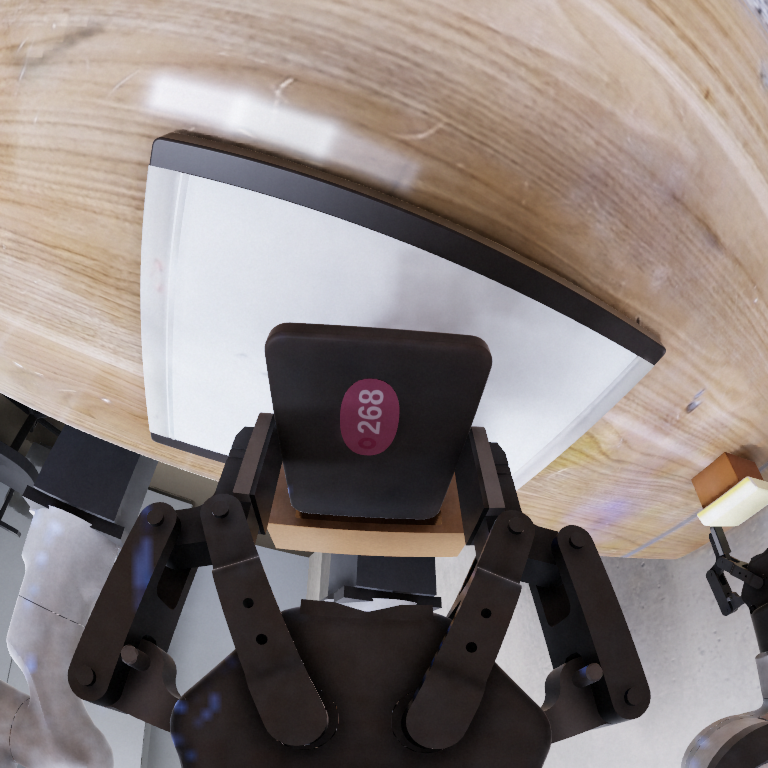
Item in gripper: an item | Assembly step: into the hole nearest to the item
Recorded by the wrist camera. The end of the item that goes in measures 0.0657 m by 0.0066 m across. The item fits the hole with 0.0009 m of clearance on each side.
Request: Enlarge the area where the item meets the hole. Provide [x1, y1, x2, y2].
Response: [240, 300, 540, 600]
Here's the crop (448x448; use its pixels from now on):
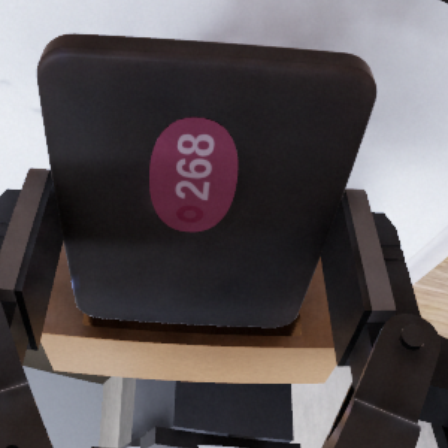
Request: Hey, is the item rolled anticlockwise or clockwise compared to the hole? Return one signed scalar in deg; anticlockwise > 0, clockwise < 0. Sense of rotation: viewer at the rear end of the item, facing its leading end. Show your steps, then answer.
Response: Across its leading end, its midline runs from (88, 309) to (284, 319)
Matched to the hole, that would run from (89, 309) to (284, 320)
So it's rolled about 0°
So: 0
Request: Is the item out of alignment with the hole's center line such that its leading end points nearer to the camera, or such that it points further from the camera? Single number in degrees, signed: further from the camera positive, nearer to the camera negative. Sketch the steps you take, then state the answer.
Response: Leading end at (186, 316)
50 mm back along its center line: (195, 214)
If it were straight, that would be at (193, 222)
The difference has a component of 7.7 px further from the camera
At about 3.42 px/mm, that's 7.7 / 3.42 = 2.3 mm
Its rear end leans asin(2.3 / 50) = 3° that way, so its leading end points nearer to the camera
So: -3
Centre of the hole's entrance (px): (192, 321)
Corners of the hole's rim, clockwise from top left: (85, 301), (300, 312), (302, 336), (82, 325)
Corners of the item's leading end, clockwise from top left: (90, 300), (283, 310), (284, 329), (87, 318)
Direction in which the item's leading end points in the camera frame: [-0.08, 0.74, 0.67]
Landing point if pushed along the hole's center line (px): (186, 319)
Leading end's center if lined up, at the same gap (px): (193, 318)
